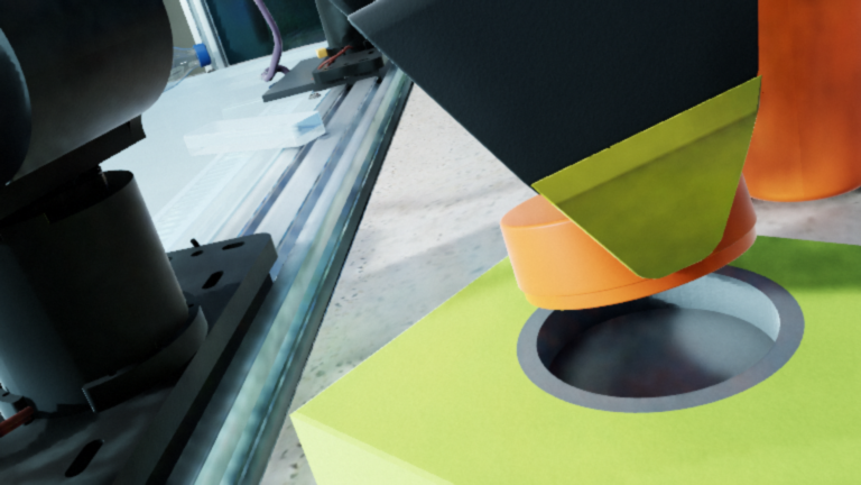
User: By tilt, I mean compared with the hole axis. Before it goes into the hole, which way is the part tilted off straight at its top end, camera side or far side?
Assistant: Far side
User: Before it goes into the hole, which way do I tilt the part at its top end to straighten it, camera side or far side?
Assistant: Camera side
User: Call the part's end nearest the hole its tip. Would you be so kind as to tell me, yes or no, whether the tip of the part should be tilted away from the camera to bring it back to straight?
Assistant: Yes
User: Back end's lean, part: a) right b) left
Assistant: b
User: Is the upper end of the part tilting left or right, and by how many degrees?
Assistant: Left, 7 degrees
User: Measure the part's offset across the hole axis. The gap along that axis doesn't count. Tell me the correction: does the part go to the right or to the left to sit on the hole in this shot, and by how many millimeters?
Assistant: To the right, 1.0 millimeters
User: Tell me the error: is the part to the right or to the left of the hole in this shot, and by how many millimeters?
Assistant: To the left, 1.0 millimeters
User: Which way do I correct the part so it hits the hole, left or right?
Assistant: right
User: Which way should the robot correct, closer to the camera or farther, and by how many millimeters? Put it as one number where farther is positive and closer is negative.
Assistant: -1.1 mm
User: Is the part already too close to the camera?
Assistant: No
